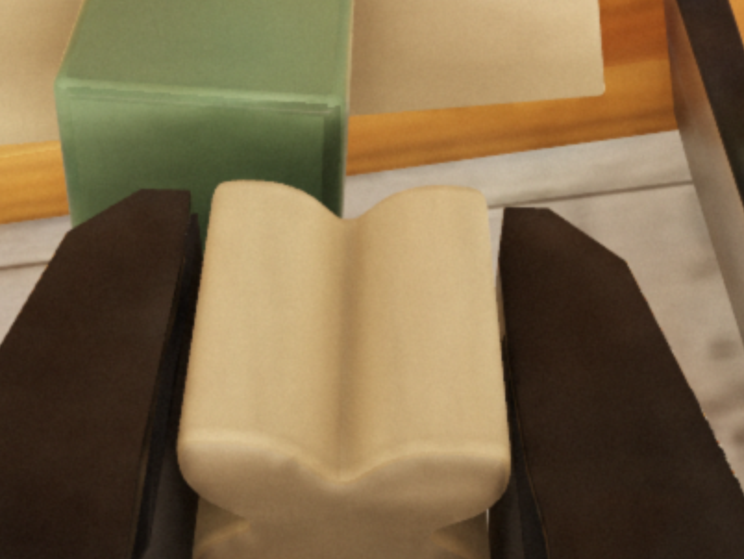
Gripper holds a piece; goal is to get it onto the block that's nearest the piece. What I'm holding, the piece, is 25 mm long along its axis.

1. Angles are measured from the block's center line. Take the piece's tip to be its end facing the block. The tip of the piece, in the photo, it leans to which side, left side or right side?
left
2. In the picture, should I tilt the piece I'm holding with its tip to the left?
No
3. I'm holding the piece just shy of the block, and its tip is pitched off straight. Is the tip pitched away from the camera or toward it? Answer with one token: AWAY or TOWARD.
TOWARD
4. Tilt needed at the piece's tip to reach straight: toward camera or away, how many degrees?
Away, 5°
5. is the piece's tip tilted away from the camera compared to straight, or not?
no
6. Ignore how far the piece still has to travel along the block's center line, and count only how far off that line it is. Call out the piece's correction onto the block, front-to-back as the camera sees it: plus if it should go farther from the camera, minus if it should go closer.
+4.2 mm
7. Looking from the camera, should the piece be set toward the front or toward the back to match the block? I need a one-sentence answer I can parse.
It should be set toward the back.
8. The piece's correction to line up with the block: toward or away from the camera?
Away
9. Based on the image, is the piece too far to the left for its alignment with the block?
No
